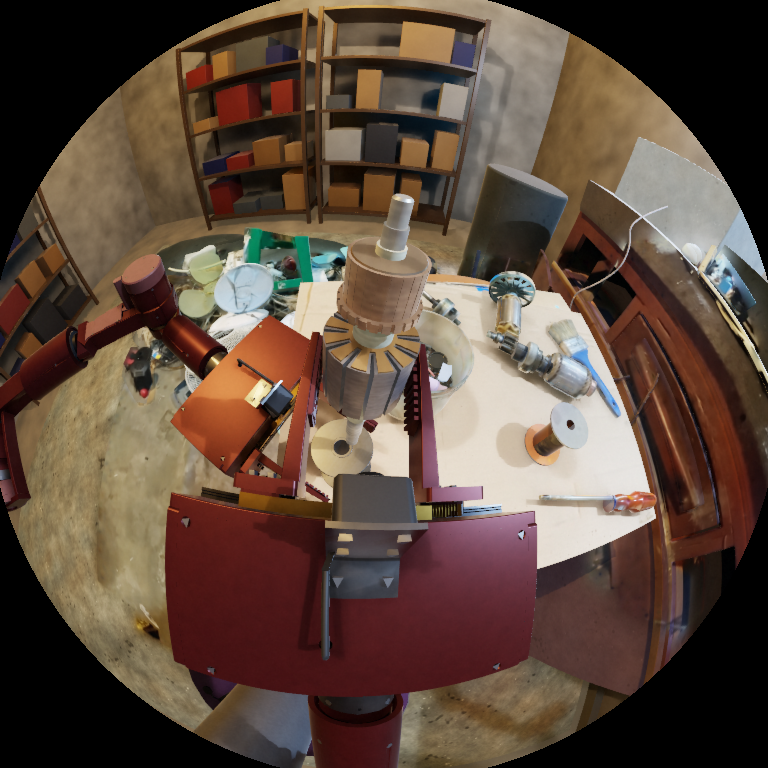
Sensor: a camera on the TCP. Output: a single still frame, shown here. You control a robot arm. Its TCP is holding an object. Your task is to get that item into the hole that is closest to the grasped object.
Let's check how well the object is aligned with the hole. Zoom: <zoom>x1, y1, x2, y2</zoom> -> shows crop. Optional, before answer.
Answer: <zoom>310, 380, 410, 480</zoom>
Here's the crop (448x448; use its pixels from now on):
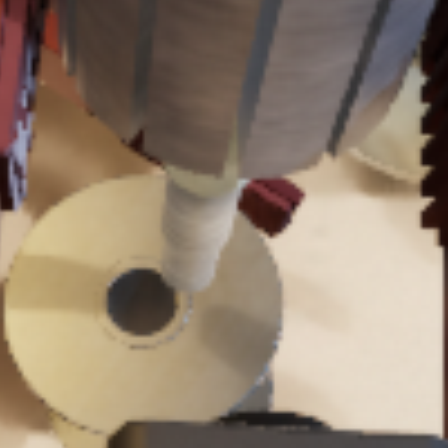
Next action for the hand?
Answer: Swing the object's rear end 6 degrees left and 2 degrees toward the camera, pivoting on its bottom. Move the object 9.2 mm left. Then guide it straight in.
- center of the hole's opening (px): (142, 301)
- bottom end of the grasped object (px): (187, 270)
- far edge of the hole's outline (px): (138, 268)
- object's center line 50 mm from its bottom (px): (212, 136)
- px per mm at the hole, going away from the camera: 4.8
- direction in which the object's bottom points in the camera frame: [-0.18, 0.57, 0.80]
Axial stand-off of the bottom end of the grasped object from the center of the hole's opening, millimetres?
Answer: Hard to tell from this far: roughly 0 to 20 mm. A closer look would settle it.
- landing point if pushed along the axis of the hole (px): (189, 296)
